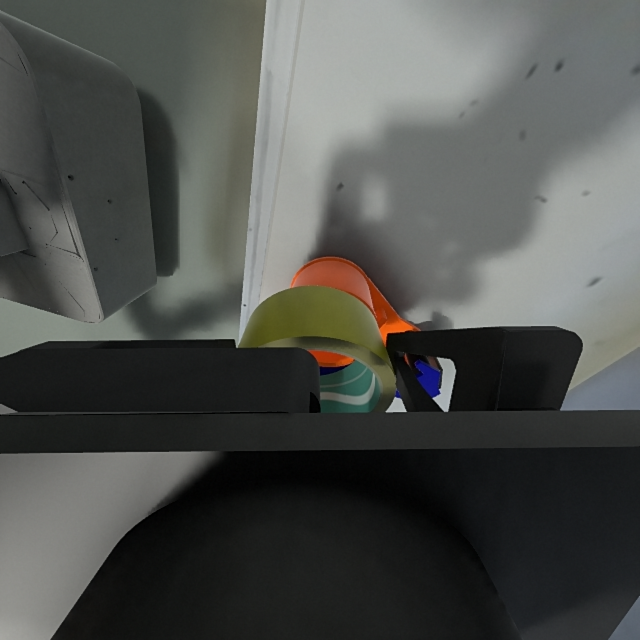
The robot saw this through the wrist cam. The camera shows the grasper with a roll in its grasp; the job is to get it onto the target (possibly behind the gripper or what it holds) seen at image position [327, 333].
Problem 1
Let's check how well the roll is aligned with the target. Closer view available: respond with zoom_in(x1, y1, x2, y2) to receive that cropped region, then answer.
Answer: zoom_in(200, 190, 420, 410)
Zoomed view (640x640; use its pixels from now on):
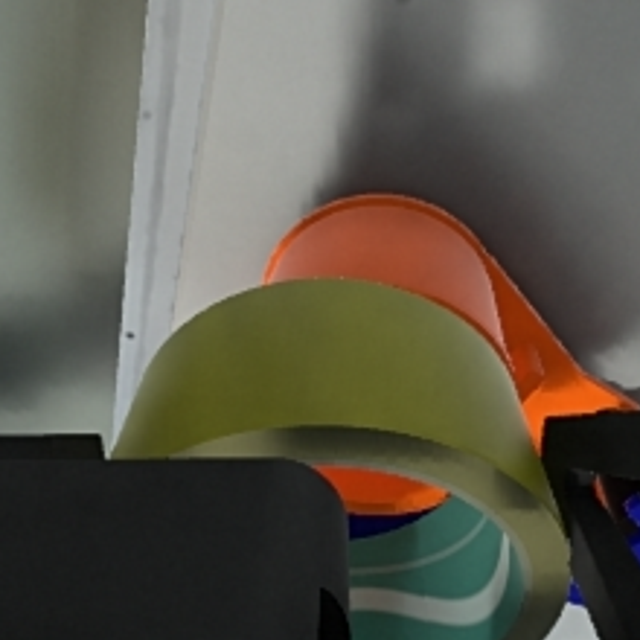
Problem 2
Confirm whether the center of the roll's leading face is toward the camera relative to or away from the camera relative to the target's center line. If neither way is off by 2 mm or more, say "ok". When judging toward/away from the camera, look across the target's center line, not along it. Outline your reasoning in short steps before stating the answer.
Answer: Leading end at (328,444), target at (370,418)
Gap along the axis ≈ 7.4 mm
Pushed straight on, it lands at (331,425)
Its miss has a component of 11.3 px away from the camera
Scale that way ≈ 3.0 px/mm
Offset = 11.3 / 3.0 = 3.8 mm
Answer: away
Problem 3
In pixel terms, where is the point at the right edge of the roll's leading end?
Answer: (513,454)
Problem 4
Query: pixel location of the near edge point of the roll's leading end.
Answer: (344,275)
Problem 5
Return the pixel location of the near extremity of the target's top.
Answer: (388,289)
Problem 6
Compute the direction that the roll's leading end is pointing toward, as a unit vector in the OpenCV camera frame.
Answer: [-0.01, -0.61, 0.79]
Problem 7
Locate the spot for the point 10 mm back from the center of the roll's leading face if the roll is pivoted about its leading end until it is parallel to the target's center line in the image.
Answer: (323,472)
